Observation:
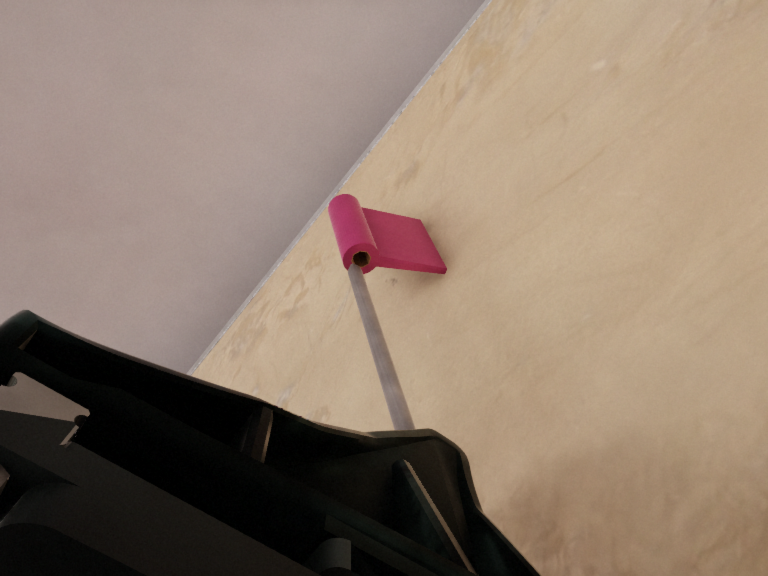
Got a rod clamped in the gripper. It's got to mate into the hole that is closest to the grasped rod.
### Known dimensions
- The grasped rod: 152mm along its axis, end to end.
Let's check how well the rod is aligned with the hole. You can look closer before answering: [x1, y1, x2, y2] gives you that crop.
[300, 220, 400, 320]
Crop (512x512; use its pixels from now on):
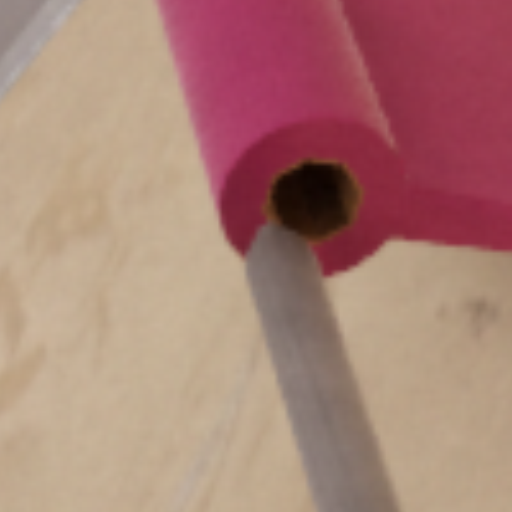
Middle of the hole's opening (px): (313, 200)
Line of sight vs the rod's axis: 29.8°
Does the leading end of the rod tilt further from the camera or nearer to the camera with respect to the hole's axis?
Further
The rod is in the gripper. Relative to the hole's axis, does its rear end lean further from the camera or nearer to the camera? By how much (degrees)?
3.8° nearer
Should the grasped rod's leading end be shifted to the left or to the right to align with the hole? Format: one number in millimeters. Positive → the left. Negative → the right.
-4.6
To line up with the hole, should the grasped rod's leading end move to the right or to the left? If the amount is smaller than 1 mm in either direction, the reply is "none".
Right
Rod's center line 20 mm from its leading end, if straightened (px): (308, 354)
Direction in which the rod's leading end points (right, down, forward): [-0.19, -0.51, 0.84]
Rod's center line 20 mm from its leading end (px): (305, 341)
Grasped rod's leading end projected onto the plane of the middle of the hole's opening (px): (263, 210)
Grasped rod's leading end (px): (269, 229)
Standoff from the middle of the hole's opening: 3.2 mm
